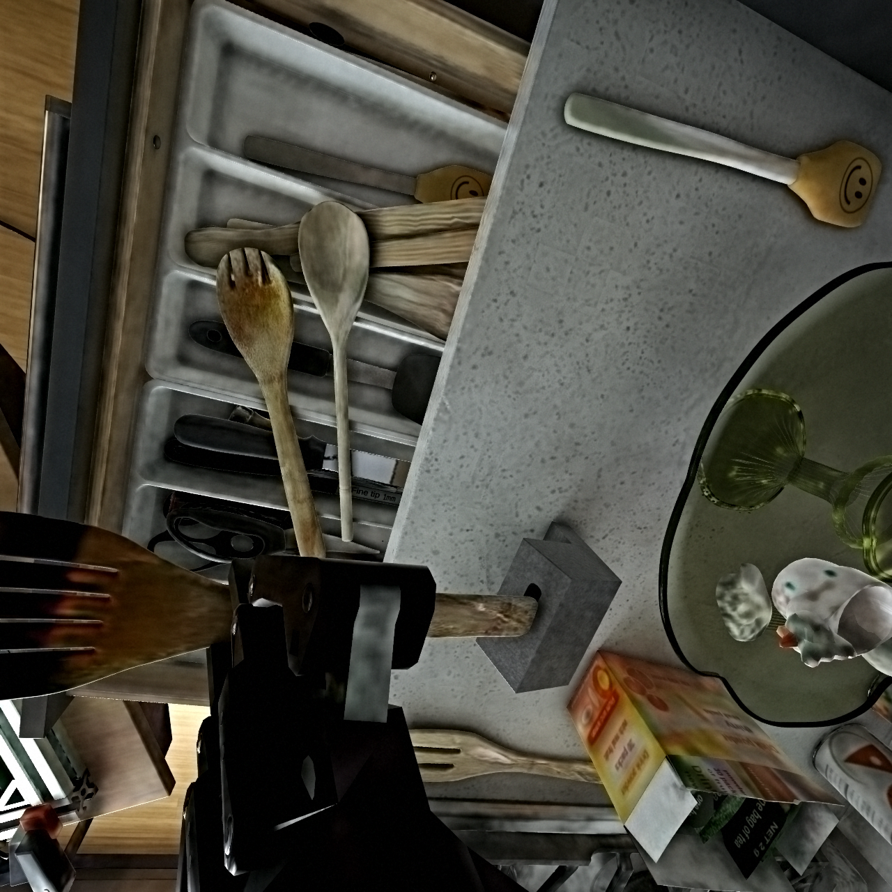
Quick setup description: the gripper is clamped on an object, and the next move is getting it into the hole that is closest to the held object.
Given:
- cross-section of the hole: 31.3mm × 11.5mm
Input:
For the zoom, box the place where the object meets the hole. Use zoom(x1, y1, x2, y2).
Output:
zoom(430, 520, 630, 720)
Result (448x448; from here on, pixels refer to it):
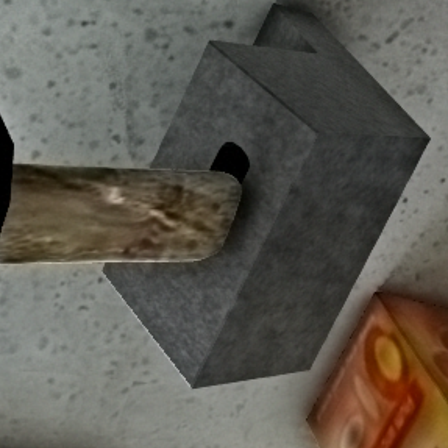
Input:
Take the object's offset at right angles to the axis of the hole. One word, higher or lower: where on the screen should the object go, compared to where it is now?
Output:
higher
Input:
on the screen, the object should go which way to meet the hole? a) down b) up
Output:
b
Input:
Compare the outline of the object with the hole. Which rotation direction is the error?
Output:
Counterclockwise
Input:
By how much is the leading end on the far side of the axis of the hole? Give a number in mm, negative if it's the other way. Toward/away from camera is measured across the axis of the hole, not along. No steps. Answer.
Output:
-6
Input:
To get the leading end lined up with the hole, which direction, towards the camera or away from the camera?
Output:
away
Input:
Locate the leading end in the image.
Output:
[230, 215]
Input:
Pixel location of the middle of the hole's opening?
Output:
[216, 193]
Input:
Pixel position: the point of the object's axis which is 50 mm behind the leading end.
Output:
[94, 215]
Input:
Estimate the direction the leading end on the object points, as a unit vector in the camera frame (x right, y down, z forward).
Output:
[0.78, 0.22, 0.58]
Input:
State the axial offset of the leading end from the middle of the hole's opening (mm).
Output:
2 mm
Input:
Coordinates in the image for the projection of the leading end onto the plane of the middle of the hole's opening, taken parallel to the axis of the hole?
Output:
[235, 215]
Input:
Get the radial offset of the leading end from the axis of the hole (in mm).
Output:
9 mm
